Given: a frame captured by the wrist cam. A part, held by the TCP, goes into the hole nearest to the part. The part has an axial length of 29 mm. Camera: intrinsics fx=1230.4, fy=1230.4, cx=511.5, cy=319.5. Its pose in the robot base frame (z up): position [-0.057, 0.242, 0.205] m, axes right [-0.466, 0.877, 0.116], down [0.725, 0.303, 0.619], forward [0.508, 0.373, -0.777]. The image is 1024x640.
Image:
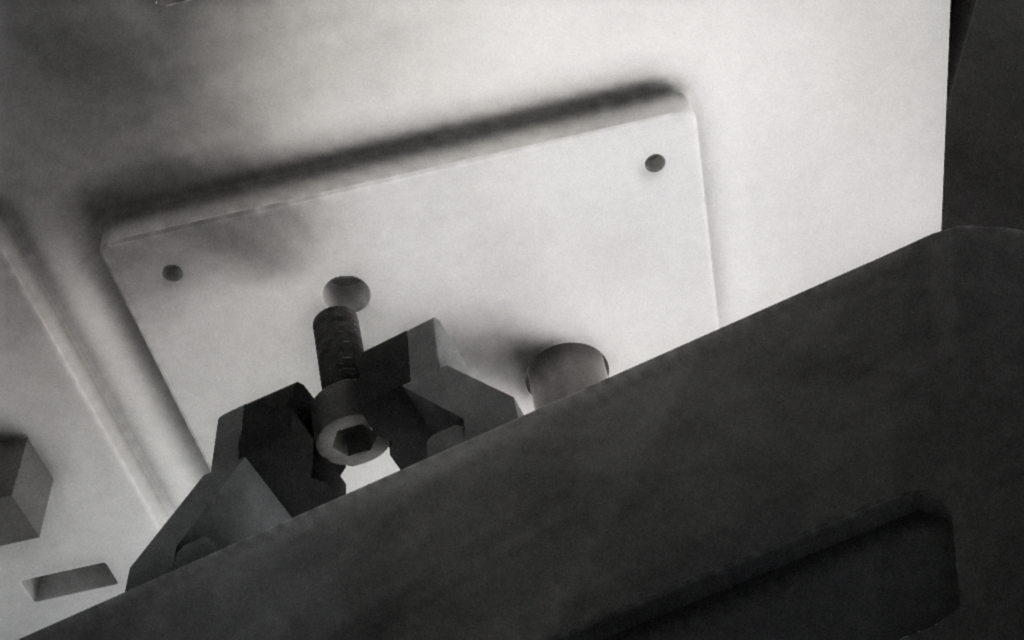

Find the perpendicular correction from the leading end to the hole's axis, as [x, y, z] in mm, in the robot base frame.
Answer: [2.6, 3.4, 0.0]
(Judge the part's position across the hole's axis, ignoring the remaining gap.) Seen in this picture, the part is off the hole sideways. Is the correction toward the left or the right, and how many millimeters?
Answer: Toward the right, 2.0 mm
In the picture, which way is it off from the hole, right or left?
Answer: left
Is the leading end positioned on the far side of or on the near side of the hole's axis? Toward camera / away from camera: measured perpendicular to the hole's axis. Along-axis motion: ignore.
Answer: near side
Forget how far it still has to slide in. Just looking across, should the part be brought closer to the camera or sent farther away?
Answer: farther away
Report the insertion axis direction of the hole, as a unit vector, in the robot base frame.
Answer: [0.00, 0.00, -1.00]
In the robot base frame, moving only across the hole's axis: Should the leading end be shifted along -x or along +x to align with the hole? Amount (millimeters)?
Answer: 2.6 mm +x
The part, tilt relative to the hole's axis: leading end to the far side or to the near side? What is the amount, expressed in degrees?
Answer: 5° to the near side
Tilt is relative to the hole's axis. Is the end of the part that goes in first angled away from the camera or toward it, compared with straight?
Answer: toward
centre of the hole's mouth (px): (346, 295)
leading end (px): (335, 321)
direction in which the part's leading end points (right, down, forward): [-0.21, -0.68, 0.70]
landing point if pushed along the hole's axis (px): (335, 279)
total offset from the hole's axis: 4.3 mm
